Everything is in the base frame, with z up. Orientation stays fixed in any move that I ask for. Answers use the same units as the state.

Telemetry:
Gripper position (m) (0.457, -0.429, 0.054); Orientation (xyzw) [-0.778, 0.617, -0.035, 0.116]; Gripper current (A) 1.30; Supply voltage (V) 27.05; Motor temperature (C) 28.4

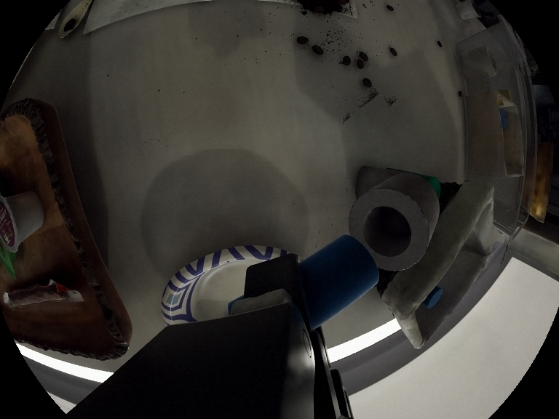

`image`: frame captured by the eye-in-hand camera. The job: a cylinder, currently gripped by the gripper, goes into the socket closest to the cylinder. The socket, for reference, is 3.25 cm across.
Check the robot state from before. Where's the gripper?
(0.457, -0.429, 0.054)

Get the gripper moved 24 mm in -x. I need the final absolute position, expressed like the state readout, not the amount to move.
(0.433, -0.429, 0.054)

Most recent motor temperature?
28.4 C
